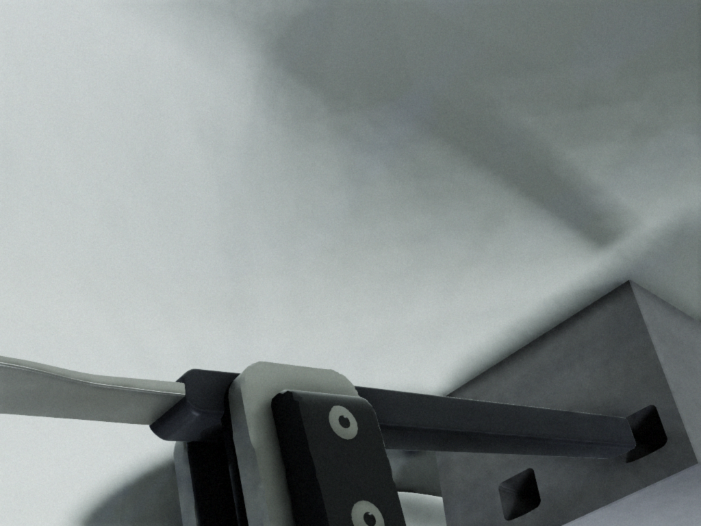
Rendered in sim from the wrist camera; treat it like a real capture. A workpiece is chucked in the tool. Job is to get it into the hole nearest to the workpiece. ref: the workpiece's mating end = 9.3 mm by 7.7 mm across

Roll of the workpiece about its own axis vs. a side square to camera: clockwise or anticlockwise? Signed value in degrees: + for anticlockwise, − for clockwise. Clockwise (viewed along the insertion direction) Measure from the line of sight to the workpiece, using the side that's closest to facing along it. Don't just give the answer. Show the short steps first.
Across its leading end, its midline runs from (612, 423) to (623, 454)
Square to the camera, that would run from (618, 421) to (617, 455)
So it's rolled about 25° anticlockwise
Final answer: 25

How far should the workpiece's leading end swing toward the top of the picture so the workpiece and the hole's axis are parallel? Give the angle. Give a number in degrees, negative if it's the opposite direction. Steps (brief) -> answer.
Leading end at (618, 438)
50 mm back along its center line: (468, 426)
If it were straight, that would be at (468, 373)
The difference has a component of 48.0 px toward the bottom of the picture
At about 5.1 px/mm, that's 48.0 / 5.1 = 9.4 mm
Its rear end leans asin(9.4 / 50) = 11° that way, so its leading end points toward the top of the picture
Final answer: -11

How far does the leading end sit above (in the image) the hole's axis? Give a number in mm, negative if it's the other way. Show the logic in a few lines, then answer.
Leading end at (618, 438), hole at (639, 434)
Gap along the axis ≈ 6.3 mm
Pushed straight in, it lands at (633, 445)
Its miss has a component of 12.4 px toward the bottom of the picture
Scale that way ≈ 4.26 px/mm
Offset = 12.4 / 4.26 = 2.9 mm
Final answer: -2.9

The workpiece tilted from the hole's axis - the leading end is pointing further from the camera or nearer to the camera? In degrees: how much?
6° further
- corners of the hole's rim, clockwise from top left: (611, 425), (654, 402), (669, 444), (624, 466)
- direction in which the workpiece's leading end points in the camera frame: [0.78, 0.18, 0.60]
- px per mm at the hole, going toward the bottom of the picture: 4.3
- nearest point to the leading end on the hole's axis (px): (623, 427)
